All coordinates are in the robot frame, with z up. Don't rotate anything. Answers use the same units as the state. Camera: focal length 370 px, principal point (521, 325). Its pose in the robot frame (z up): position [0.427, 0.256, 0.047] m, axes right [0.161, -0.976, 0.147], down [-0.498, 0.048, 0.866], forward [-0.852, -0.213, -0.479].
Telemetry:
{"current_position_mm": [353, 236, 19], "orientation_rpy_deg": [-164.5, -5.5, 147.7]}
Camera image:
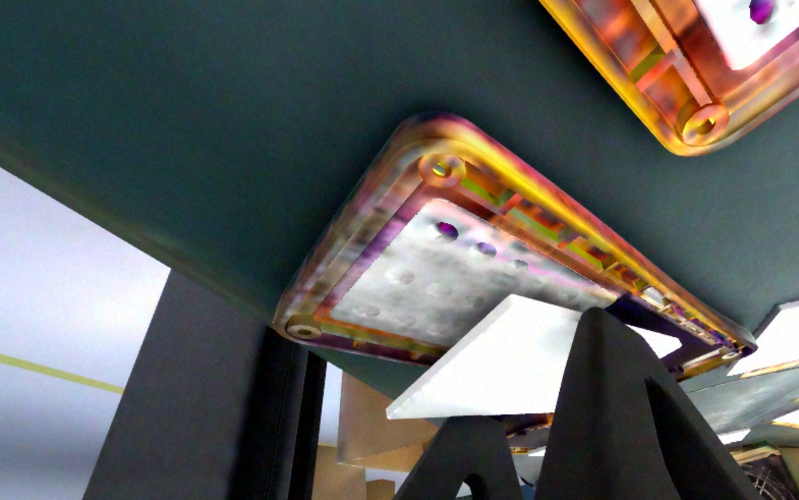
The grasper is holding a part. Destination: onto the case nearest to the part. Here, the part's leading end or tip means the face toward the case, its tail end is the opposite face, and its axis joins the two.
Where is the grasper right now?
[353, 236, 19]
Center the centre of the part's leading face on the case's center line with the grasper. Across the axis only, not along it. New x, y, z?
[349, 225, 19]
